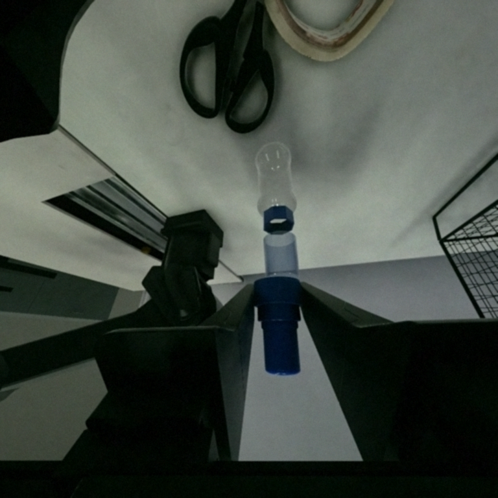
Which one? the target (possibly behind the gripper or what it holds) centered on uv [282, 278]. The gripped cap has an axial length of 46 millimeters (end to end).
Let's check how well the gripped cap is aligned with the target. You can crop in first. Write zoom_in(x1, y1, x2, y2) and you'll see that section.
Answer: zoom_in(170, 240, 360, 430)
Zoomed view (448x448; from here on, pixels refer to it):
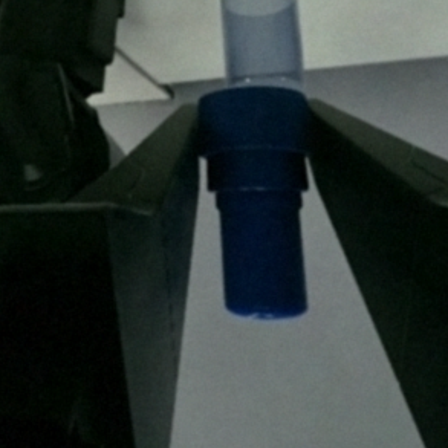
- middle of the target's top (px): (265, 91)
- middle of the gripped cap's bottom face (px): (250, 100)
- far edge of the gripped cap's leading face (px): (252, 113)
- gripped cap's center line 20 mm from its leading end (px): (256, 183)
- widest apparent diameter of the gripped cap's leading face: 109 px
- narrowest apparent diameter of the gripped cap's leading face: 28 px
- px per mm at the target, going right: 3.8
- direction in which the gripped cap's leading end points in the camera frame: [0.00, -0.90, 0.44]
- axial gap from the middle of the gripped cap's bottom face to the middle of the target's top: 2.8 mm
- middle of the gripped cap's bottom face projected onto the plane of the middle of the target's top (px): (250, 90)
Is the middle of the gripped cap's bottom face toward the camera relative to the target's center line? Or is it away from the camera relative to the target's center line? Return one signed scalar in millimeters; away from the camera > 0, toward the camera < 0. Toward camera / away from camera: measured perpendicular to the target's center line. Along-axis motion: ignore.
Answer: -1.7
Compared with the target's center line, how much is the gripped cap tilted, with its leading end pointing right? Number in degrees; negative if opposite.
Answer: -1
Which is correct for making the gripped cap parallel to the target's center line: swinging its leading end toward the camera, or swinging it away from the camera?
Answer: away
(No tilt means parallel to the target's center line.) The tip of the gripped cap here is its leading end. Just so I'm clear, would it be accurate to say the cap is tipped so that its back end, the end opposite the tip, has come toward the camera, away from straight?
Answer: No
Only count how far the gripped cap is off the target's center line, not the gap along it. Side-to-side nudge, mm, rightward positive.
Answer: 3.9 mm
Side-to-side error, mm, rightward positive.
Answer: -3.9 mm
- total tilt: 2°
